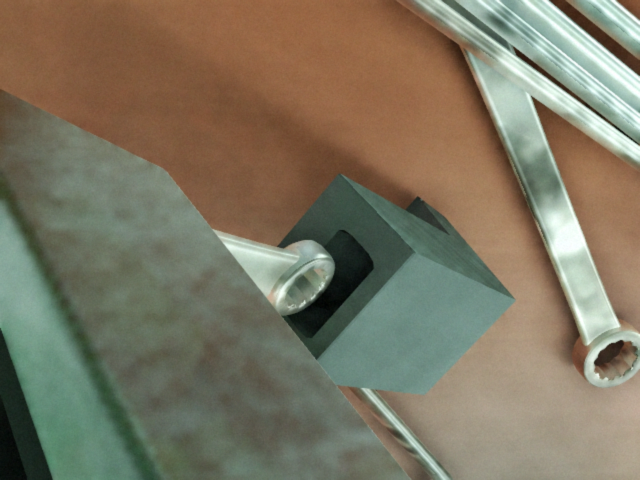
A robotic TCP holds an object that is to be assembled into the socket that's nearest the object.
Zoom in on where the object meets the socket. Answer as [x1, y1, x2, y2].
[230, 190, 430, 390]
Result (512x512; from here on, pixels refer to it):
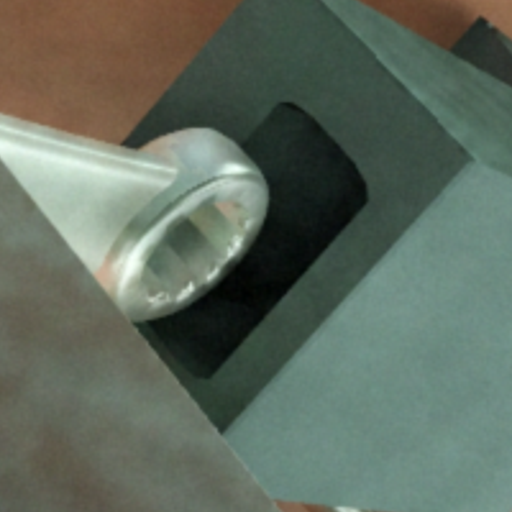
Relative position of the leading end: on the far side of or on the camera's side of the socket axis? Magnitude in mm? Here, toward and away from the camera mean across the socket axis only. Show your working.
Leading end at (221, 238), socket at (244, 239)
Gap along the axis ≈ 1.6 mm
Pushed straight in, it lands at (232, 241)
Its miss has a component of 10.4 px away from the camera
Scale that way ≈ 10.83 px/mm
Offset = 10.4 / 10.83 = 1.0 mm
So: 1.0 mm to the far side
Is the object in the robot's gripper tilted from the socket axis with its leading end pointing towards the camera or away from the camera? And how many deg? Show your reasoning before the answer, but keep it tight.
Leading end at (221, 238)
20 mm back along its center line: (74, 201)
If it were straight, that would be at (58, 187)
The difference has a component of 18.3 px towards the camera
At about 11.54 px/mm, that's 18.3 / 11.54 = 1.6 mm
Its tail end leans asin(1.6 / 20) = 5° that way, so its leading end points away from the camera
So: 5° away
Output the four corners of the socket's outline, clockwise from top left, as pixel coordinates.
(288, 90), (379, 189), (199, 390), (119, 286)
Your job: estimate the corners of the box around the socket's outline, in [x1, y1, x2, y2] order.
[119, 90, 379, 390]
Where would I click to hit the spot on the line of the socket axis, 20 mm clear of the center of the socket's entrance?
(85, 189)
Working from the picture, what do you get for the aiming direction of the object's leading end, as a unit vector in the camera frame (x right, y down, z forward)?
[0.49, 0.17, 0.86]
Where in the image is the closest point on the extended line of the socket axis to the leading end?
(232, 236)
